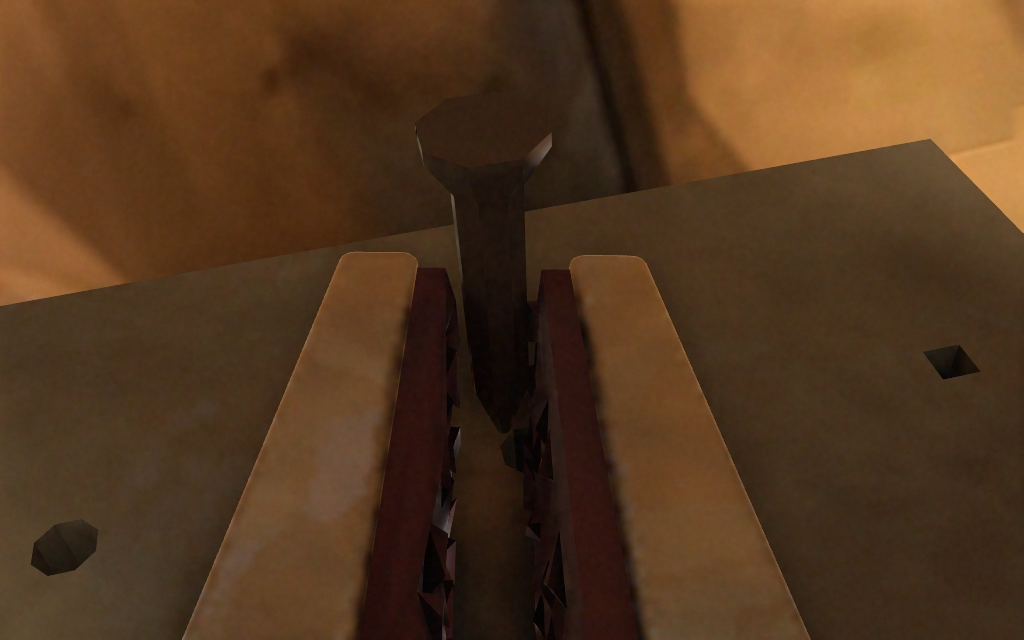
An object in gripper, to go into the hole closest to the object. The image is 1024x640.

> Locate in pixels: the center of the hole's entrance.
(531, 449)

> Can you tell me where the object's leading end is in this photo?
(503, 429)

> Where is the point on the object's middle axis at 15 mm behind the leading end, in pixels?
(493, 286)

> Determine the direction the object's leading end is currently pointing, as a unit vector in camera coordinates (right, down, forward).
[0.04, 0.73, 0.68]

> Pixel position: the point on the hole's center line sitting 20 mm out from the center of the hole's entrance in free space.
(518, 260)

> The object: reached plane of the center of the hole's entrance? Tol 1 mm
No

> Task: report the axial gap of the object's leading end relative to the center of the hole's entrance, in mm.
4

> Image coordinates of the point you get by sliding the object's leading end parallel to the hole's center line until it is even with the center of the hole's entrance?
(506, 458)

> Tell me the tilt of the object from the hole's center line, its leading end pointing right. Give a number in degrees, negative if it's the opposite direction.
-1

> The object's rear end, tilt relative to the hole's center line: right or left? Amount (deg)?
1 deg right

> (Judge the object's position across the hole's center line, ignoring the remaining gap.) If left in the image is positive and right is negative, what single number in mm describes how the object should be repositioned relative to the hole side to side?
-2 mm

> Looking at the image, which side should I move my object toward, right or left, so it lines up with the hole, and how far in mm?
Right, 2 mm

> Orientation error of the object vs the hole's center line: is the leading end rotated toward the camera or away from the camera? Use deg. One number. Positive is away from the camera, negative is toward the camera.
0

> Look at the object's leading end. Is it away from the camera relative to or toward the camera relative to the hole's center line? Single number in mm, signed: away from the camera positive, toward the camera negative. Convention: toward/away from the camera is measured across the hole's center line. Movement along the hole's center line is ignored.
-1

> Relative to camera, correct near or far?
Far

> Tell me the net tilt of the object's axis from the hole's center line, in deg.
1
